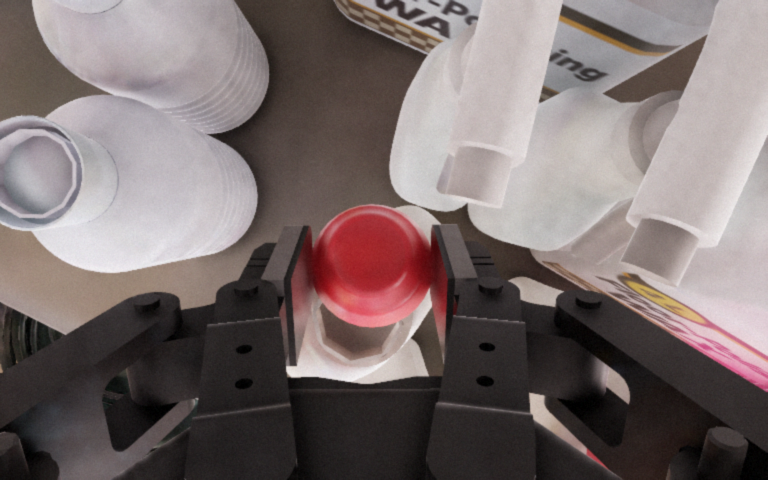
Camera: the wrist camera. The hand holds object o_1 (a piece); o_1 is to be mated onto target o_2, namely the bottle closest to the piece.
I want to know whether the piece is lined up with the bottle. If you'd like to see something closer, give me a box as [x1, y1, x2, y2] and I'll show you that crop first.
[170, 70, 520, 420]
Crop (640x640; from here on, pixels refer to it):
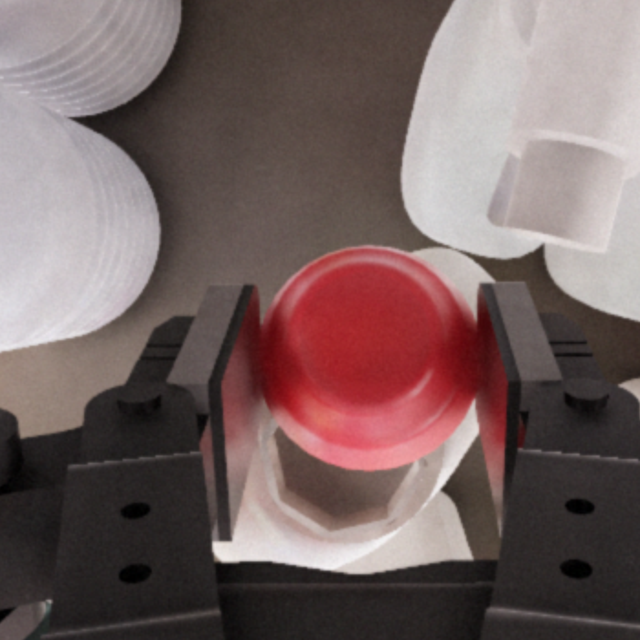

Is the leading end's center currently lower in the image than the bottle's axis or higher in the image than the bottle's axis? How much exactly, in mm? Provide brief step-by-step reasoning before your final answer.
Leading end at [369, 357], bottle at [343, 455]
Gap along the axis ≈ 10.8 mm
Pushed straight on, it lands at [369, 352]
Its miss has a component of 102.8 px up in the image
Scale that way ≈ 5.99 px/mm
Offset = 102.8 / 5.99 = 17.2 mm
So: 17.2 mm higher

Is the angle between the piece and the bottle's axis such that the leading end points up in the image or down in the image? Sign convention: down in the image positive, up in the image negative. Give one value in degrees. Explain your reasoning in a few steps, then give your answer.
Leading end at [369, 357]
20 mm back along its center line: [366, 343]
If it were straight, that would be at [368, 368]
The difference has a component of 24.7 px up in the image
At about 7.26 px/mm, that's 24.7 / 7.26 = 3.4 mm
Its back end leans asin(3.4 / 20) = 10° that way, so its leading end points down in the image
So: 10

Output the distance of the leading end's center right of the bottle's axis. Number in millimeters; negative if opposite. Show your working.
Leading end at [369, 357], bottle at [343, 455]
Gap along the axis ≈ 10.8 mm
Pushed straight on, it lands at [369, 352]
Its miss has a component of 27.0 px right
Scale that way ≈ 6.01 px/mm
Offset = 27.0 / 6.01 = 4.5 mm
So: 4.5
